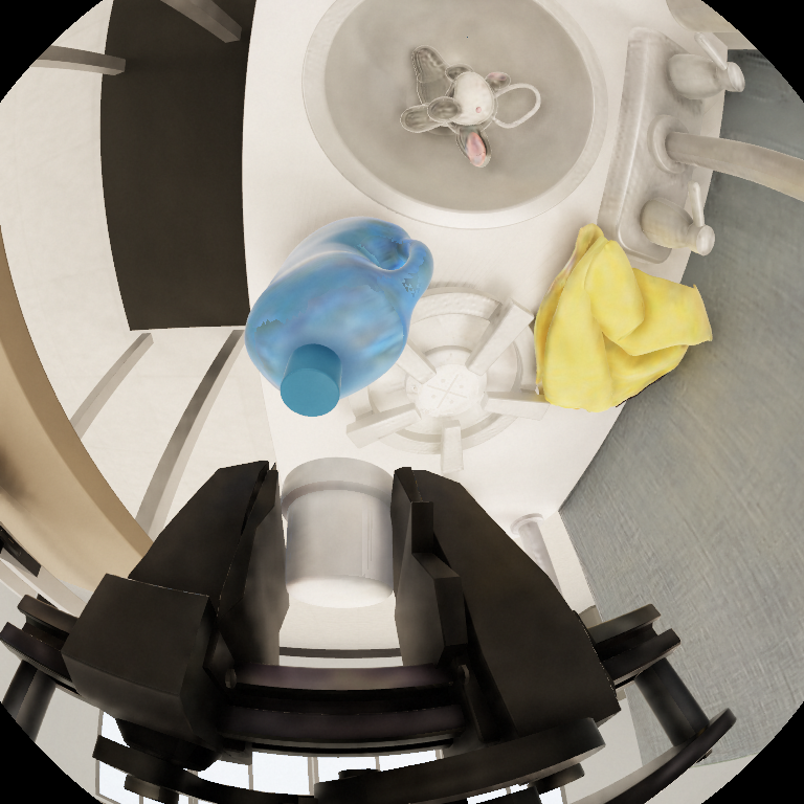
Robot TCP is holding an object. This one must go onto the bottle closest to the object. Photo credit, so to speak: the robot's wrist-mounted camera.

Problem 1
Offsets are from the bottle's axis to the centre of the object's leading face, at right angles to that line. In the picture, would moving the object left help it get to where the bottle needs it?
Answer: Yes
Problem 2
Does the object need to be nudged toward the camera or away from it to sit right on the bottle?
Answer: Toward it
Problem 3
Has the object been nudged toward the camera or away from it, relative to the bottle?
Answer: Away from it
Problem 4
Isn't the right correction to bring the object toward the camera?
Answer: Yes
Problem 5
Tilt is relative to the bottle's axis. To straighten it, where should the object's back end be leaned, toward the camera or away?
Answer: It should be leaned toward the camera.
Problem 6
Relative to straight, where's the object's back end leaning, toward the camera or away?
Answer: It's leaning away from the camera.
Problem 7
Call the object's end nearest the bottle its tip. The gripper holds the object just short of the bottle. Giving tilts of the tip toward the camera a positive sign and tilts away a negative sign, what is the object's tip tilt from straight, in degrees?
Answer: +2°
